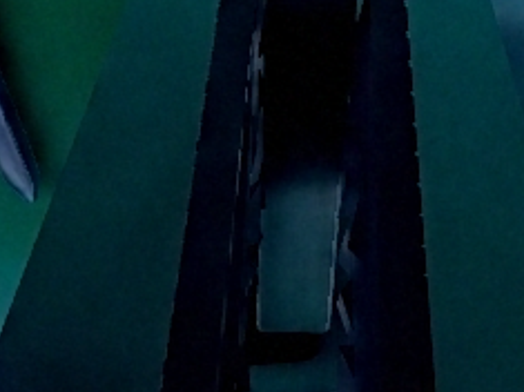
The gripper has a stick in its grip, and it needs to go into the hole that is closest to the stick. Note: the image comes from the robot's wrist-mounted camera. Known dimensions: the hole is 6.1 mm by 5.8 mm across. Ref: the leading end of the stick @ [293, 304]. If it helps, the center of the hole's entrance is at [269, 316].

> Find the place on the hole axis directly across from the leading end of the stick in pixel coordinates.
[267, 307]
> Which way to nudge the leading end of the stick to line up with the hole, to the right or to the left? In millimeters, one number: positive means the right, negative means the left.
-1.8
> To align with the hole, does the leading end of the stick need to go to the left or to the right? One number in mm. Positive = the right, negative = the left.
-1.8
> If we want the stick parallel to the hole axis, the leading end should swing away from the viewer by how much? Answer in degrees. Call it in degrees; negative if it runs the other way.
3
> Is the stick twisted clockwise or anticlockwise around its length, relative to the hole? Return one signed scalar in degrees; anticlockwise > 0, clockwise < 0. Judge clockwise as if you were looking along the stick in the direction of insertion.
2
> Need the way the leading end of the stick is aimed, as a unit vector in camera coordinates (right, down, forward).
[-0.06, 0.86, 0.50]
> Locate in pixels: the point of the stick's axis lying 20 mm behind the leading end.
[305, 80]
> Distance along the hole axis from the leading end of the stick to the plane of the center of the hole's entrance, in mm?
1.1 mm
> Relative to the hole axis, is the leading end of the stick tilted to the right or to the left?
left
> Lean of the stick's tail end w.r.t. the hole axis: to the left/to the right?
right
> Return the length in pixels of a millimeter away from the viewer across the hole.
11.7
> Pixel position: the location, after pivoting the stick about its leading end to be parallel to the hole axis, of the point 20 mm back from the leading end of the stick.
[245, 104]
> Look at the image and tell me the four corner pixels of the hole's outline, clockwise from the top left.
[233, 284], [309, 277], [308, 351], [227, 358]
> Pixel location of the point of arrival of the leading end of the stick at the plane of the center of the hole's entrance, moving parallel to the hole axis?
[295, 313]
